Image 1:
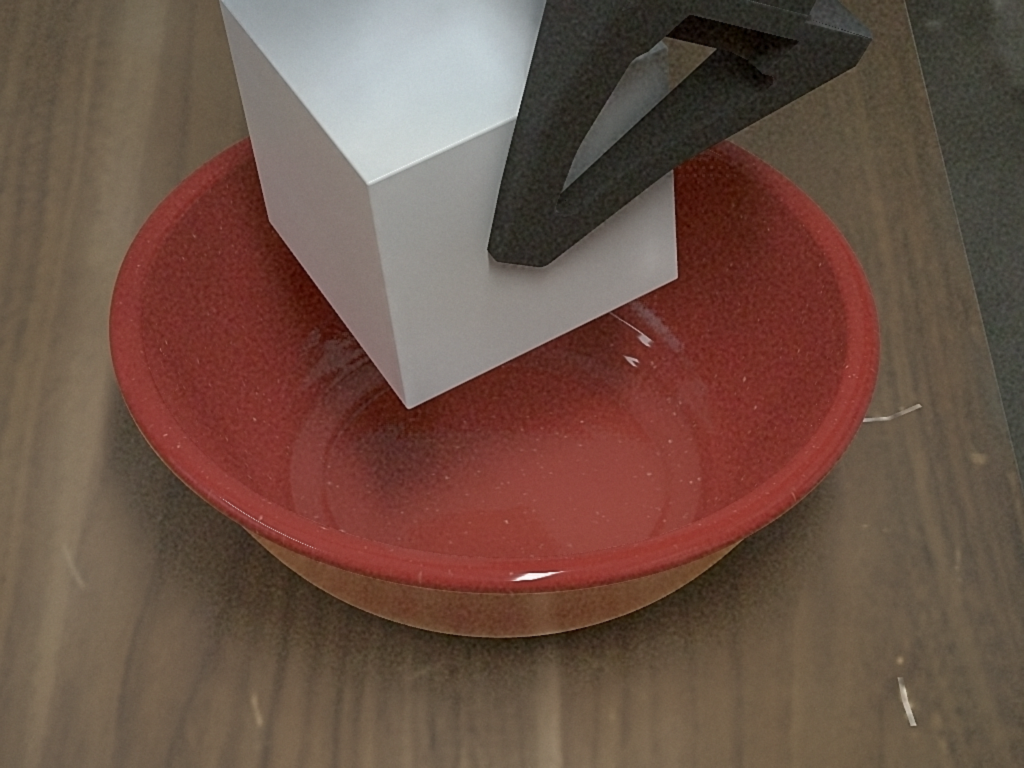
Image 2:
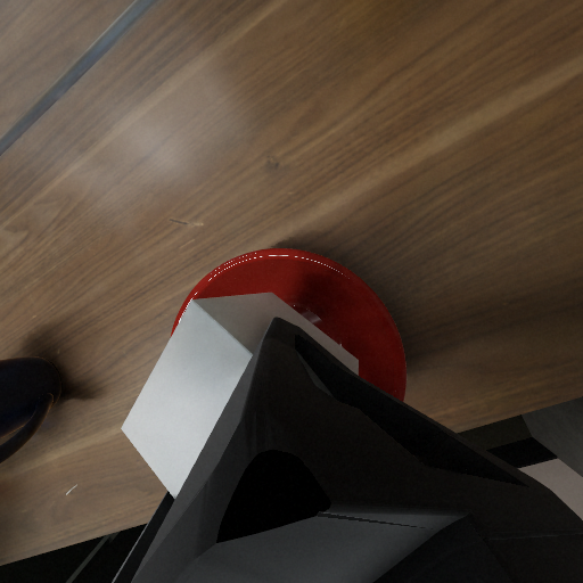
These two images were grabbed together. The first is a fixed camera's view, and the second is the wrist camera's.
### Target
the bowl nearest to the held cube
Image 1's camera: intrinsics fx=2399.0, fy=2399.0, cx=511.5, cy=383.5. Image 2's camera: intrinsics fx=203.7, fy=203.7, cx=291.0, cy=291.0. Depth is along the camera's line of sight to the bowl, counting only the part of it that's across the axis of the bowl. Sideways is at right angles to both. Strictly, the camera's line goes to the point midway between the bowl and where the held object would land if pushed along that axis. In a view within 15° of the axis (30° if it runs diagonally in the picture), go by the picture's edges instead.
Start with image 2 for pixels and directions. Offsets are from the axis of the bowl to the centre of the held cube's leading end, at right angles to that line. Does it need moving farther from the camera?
Yes.
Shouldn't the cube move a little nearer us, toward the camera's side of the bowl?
No
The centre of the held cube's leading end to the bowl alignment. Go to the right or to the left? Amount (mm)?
1.2 mm left
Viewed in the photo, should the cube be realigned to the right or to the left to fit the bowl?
Left
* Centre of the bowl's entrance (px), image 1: [496, 303]
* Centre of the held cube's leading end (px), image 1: [469, 249]
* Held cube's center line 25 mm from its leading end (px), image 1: [458, 166]
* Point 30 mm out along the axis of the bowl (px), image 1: [496, 193]
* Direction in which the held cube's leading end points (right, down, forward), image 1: [0.08, 0.65, 0.76]
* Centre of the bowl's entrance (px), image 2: [276, 372]
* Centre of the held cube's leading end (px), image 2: [283, 363]
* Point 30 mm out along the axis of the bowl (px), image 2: [262, 398]
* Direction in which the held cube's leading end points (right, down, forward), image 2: [0.32, -0.04, 0.95]
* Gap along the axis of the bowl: 6.9 mm
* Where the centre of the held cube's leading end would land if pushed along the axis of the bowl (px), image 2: [285, 359]
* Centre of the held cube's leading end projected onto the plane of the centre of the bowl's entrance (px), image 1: [469, 274]
